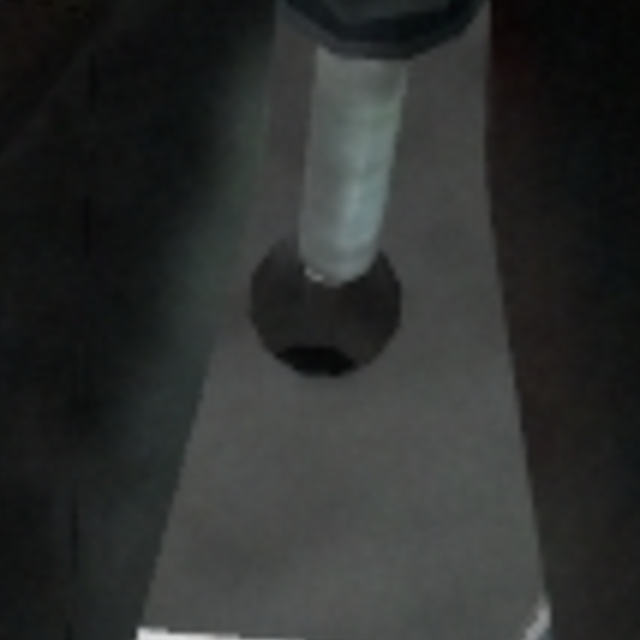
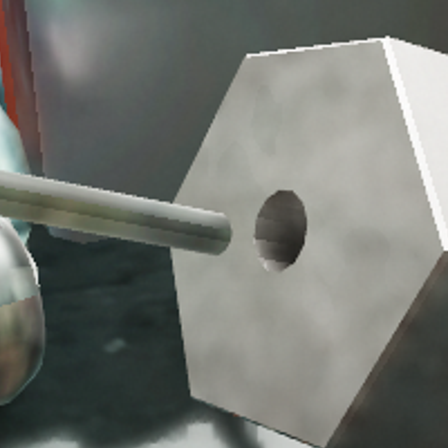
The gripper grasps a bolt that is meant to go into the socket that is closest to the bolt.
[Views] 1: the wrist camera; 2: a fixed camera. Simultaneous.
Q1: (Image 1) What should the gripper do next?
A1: Shift the bolt 1.6 mm toward the bottom of the picture. Then guide it straight in.
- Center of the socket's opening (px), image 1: (325, 301)
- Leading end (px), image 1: (337, 246)
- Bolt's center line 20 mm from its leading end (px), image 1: (350, 151)
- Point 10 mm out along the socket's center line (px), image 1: (330, 261)
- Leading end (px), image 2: (222, 235)
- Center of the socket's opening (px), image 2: (279, 230)
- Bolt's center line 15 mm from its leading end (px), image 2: (93, 210)
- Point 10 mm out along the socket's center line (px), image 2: (199, 213)
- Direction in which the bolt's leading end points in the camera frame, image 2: [0.90, 0.21, 0.38]
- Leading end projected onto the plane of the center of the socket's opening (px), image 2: (275, 246)
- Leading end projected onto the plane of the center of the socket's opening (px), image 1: (334, 273)
